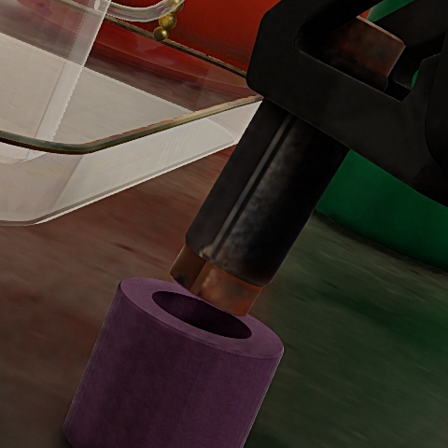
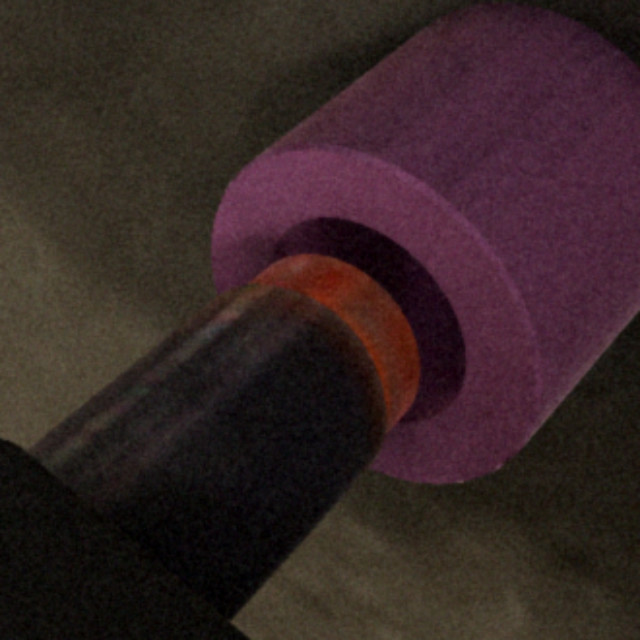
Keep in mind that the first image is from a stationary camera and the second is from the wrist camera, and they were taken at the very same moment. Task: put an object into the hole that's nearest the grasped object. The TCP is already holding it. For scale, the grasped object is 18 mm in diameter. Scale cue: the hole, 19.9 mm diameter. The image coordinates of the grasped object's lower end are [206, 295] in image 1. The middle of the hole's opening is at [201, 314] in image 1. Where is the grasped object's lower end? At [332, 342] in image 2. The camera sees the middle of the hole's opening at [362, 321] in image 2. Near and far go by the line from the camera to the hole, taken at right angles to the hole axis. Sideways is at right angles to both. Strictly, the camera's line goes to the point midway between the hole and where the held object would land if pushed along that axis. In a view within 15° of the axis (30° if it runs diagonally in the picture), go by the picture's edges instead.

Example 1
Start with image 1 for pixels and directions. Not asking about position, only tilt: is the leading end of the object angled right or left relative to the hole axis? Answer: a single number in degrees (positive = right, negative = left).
-8
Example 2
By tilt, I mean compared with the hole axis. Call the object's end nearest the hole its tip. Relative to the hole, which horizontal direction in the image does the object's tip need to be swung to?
Right
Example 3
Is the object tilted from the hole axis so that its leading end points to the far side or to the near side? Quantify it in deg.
near side, 5°
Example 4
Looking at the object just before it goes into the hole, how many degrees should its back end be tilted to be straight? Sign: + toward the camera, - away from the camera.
+5°
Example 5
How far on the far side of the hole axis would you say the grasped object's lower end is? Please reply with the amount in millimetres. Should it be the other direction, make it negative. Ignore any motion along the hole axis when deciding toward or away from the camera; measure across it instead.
0
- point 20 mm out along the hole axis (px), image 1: [241, 217]
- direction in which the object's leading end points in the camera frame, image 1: [-0.47, 0.86, 0.20]
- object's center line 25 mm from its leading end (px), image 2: [167, 499]
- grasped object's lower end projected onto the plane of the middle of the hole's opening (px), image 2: [357, 319]
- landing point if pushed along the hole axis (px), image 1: [199, 313]
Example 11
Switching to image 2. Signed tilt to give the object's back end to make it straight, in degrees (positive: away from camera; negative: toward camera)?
+9°
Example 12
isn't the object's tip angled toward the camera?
no
